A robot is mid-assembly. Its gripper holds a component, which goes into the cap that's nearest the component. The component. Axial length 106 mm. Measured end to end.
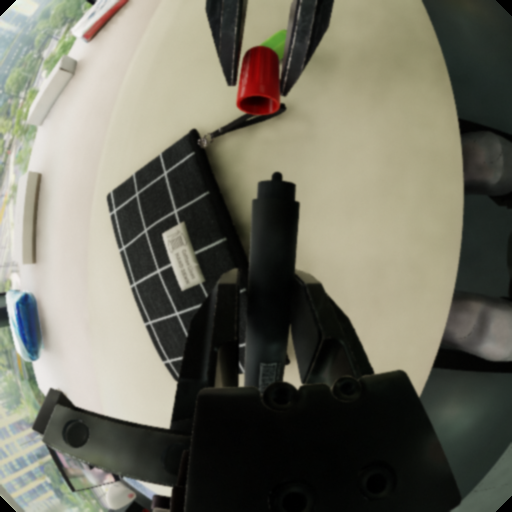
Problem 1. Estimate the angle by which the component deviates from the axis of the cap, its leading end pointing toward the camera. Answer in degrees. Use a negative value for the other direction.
2
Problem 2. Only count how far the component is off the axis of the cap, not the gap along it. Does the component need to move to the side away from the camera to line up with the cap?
Yes
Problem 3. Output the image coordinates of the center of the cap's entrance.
(258, 105)
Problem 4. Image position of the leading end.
(277, 171)
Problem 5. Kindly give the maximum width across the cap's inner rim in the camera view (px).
37
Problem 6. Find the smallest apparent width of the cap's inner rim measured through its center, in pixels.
18
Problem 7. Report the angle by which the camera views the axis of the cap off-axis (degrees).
59
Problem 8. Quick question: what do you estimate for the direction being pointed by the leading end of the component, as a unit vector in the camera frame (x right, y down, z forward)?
[0.05, -0.99, -0.11]
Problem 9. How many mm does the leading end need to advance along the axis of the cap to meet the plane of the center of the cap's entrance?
32 mm
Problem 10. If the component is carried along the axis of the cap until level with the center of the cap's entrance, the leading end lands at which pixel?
(279, 103)
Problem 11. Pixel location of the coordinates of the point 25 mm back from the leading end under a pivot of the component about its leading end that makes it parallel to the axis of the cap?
(274, 233)
